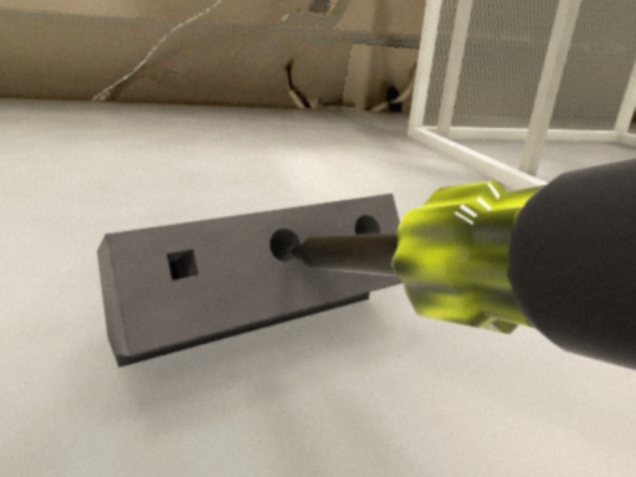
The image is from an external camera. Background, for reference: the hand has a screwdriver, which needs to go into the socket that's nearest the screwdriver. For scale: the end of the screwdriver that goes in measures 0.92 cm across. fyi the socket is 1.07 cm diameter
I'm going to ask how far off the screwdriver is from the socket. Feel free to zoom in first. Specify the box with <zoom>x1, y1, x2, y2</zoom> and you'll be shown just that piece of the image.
<zoom>240, 180, 370, 310</zoom>
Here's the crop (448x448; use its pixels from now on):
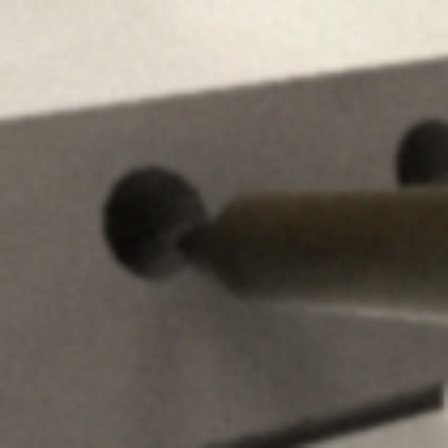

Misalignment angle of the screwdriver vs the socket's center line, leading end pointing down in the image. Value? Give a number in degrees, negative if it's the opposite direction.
-10

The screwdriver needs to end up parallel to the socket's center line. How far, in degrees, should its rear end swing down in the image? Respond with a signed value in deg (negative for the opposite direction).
-10

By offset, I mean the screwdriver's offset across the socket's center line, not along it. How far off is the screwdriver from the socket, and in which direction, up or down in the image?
2 mm down

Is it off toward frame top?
No

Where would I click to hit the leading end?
(175, 244)

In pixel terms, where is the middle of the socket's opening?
(157, 224)

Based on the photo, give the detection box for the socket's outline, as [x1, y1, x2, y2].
[103, 166, 208, 282]

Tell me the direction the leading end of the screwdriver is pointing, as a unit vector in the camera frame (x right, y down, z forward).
[-0.50, 0.01, 0.87]

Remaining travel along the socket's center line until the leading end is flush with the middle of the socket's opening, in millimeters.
1 mm
